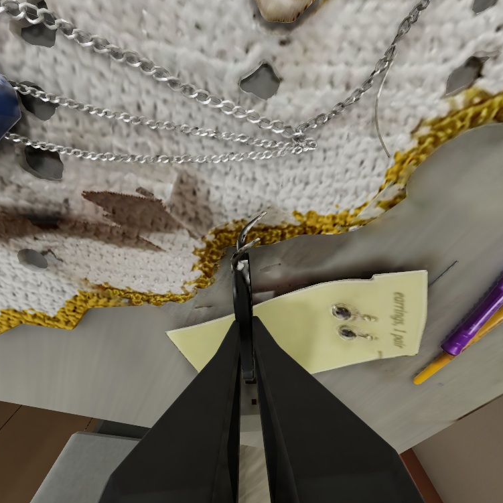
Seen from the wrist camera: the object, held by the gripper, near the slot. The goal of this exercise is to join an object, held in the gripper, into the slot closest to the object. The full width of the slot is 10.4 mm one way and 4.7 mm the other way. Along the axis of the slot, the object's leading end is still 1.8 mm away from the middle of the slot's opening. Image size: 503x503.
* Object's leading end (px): [248, 380]
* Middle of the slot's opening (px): [252, 380]
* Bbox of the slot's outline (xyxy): [245, 377, 259, 384]
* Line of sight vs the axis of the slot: 31°
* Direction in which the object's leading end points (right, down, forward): [0.02, 0.83, 0.55]
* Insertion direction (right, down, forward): [-0.04, 0.90, 0.44]
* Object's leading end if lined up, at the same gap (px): [252, 379]
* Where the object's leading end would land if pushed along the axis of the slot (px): [248, 381]
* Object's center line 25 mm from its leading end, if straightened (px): [250, 357]

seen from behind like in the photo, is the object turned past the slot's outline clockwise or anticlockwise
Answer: clockwise

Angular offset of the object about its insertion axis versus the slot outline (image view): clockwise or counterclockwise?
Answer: clockwise

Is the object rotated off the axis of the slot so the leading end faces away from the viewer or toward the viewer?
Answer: Away

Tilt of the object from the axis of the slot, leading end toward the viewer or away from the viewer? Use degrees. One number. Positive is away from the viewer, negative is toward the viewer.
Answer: 7

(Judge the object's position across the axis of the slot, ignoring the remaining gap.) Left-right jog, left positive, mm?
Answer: -2.7 mm

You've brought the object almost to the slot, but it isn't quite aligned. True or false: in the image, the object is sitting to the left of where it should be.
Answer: True

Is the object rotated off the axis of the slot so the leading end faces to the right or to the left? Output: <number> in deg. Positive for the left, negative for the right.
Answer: -3

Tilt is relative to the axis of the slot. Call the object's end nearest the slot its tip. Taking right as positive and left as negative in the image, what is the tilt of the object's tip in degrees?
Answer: 3°
